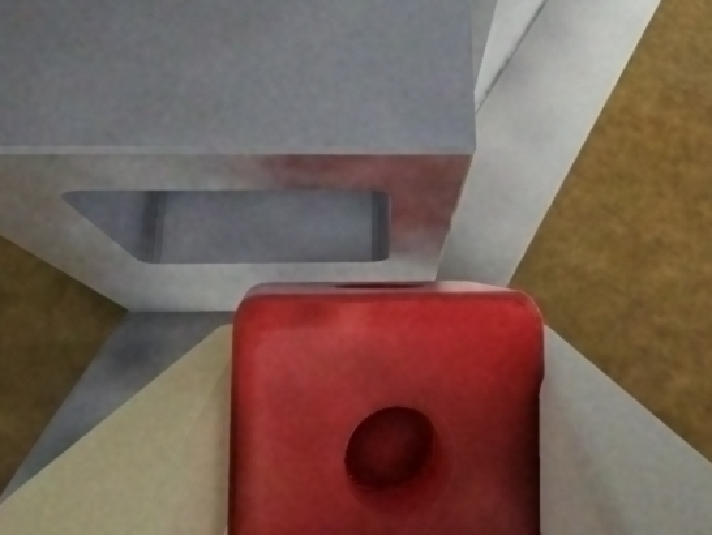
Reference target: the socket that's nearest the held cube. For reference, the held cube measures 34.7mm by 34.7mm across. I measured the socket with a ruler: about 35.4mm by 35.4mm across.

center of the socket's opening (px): (249, 232)
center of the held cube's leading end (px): (378, 286)
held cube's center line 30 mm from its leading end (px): (376, 529)
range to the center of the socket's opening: 10.8 cm
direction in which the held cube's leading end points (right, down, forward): [0.00, -0.99, 0.10]
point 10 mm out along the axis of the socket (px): (245, 311)
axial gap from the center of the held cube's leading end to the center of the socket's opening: 6.5 mm
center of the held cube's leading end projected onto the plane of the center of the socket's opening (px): (378, 237)
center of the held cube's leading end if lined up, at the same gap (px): (246, 283)
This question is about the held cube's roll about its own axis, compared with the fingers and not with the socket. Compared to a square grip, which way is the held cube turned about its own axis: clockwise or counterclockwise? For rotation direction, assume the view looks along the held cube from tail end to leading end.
clockwise
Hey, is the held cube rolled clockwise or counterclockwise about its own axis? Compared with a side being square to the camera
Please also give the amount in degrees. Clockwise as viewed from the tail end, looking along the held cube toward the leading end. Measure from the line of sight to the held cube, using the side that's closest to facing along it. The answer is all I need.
clockwise, 7 degrees
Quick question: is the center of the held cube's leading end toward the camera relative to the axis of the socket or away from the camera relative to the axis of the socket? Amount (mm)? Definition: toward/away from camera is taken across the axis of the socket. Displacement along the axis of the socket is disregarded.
away, 1.5 mm
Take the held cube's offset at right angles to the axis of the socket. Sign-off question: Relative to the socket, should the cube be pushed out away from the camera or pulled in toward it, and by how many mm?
In toward the camera, 1.5 mm
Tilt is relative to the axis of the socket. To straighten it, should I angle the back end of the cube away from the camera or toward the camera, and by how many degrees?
Toward the camera, 14 degrees
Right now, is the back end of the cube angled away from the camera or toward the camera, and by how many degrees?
Away from the camera, 14 degrees
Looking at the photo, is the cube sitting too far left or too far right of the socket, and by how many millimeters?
Too far right, 16.4 mm
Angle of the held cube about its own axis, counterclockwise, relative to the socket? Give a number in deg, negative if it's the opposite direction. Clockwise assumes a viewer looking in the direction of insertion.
-7
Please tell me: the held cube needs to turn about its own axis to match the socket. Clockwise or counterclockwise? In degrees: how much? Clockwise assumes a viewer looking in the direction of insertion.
counterclockwise, 7 degrees
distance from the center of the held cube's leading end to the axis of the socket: 16.4 mm
